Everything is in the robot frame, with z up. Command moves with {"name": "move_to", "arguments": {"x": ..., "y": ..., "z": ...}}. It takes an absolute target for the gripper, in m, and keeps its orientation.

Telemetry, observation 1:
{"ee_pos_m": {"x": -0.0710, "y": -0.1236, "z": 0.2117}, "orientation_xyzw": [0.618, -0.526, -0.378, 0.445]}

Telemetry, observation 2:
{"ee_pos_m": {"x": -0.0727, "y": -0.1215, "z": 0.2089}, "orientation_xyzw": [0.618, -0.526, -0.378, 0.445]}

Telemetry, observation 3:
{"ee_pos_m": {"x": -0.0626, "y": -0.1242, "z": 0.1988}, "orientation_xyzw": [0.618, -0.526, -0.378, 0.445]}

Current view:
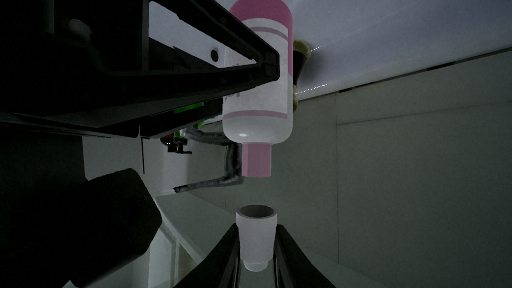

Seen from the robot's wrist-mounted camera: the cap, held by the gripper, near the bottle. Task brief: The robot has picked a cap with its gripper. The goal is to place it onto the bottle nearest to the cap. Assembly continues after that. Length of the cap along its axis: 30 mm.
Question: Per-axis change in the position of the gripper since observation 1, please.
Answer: {"x": 0.0084, "y": -0.0006, "z": -0.0129}
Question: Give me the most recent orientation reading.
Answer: [0.618, -0.526, -0.378, 0.445]
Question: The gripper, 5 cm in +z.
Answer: {"name": "move_to", "arguments": {"x": -0.0626, "y": -0.1242, "z": 0.2488}}
